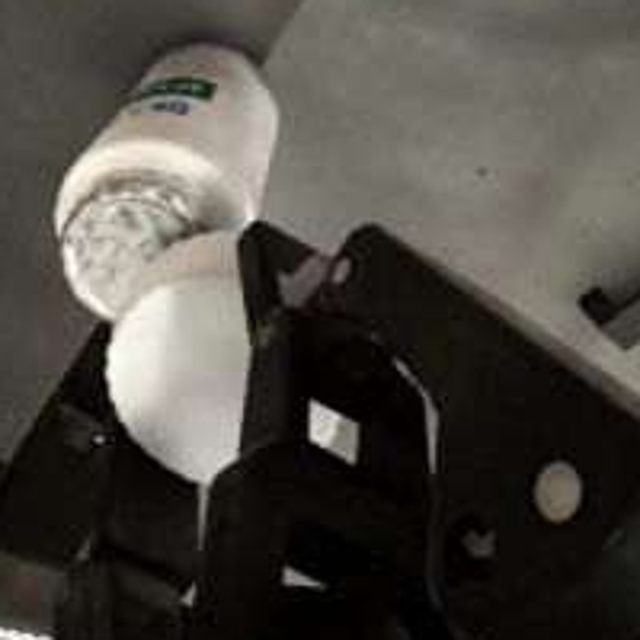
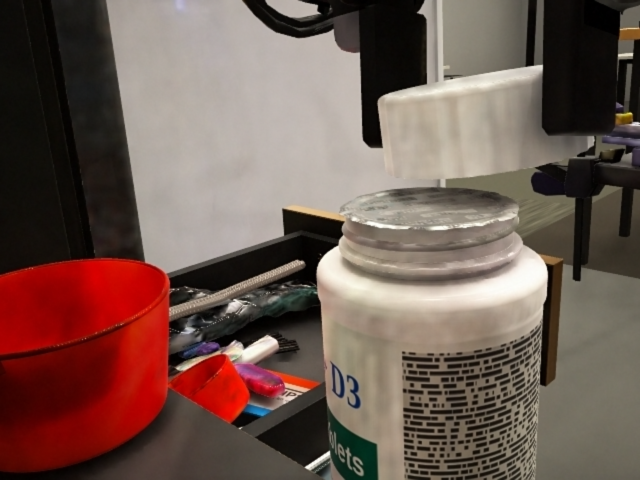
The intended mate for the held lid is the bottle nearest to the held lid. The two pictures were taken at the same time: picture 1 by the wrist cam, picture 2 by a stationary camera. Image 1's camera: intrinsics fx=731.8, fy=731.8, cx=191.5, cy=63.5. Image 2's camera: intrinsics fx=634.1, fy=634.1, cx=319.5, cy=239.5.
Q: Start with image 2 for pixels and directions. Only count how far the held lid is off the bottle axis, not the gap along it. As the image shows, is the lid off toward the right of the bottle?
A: Yes
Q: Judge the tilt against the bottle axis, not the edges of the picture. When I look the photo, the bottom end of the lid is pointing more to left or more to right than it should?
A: right
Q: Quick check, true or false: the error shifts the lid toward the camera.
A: False
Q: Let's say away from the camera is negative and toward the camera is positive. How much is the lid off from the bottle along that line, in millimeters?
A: -23.7 mm
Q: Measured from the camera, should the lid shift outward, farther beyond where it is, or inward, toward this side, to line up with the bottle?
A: Inward
